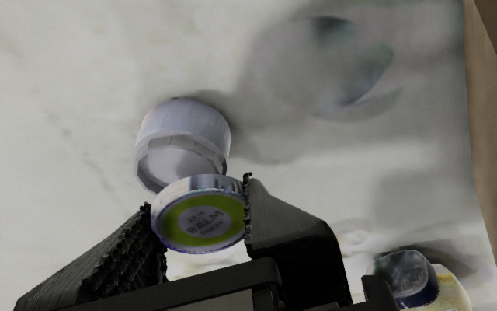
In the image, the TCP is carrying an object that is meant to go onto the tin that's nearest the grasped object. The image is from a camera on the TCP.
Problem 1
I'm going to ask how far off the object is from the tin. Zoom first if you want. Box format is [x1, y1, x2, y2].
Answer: [90, 80, 320, 310]
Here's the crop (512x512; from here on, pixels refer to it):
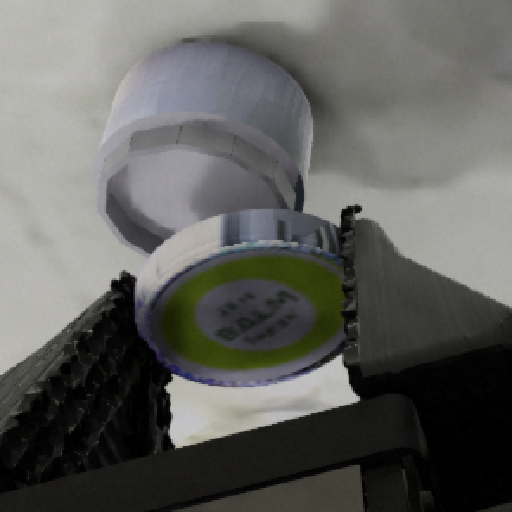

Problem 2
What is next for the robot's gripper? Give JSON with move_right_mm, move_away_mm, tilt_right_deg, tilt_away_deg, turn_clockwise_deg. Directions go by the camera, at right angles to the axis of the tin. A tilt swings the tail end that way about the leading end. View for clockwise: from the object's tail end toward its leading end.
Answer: {"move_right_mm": -12.7, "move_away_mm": -2.6, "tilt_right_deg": -11, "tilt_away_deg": 4, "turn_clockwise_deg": 0}

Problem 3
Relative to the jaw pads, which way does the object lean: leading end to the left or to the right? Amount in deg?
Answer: 0°

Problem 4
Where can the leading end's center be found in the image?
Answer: (252, 289)

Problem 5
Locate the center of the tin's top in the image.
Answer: (194, 213)

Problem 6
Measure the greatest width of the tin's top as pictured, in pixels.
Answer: 196

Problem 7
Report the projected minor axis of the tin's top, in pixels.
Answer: 123

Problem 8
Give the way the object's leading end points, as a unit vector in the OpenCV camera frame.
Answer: [-0.13, -0.71, 0.69]

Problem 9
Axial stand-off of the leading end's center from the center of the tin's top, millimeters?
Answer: 12 mm

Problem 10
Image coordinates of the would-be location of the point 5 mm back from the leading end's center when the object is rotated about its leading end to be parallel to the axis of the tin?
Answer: (249, 312)

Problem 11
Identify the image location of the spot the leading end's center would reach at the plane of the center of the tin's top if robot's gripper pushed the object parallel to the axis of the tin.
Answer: (262, 235)
